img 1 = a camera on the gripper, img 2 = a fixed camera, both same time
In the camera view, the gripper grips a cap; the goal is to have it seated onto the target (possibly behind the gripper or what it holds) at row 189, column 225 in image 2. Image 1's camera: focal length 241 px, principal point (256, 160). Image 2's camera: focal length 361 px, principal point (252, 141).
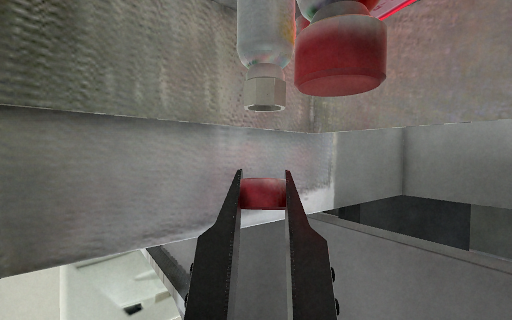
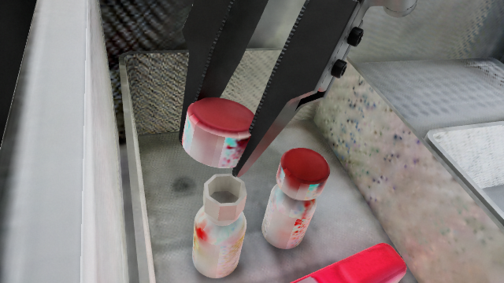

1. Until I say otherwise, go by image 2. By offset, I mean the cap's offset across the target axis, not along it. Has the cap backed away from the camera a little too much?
No
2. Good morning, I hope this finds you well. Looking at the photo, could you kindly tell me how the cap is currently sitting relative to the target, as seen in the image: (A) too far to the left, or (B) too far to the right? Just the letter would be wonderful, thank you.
A
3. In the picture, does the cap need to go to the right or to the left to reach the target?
It needs to go to the right.
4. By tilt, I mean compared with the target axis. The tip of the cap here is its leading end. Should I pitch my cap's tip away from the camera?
Yes.
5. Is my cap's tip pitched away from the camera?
No.
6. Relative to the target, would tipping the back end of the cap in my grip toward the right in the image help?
No
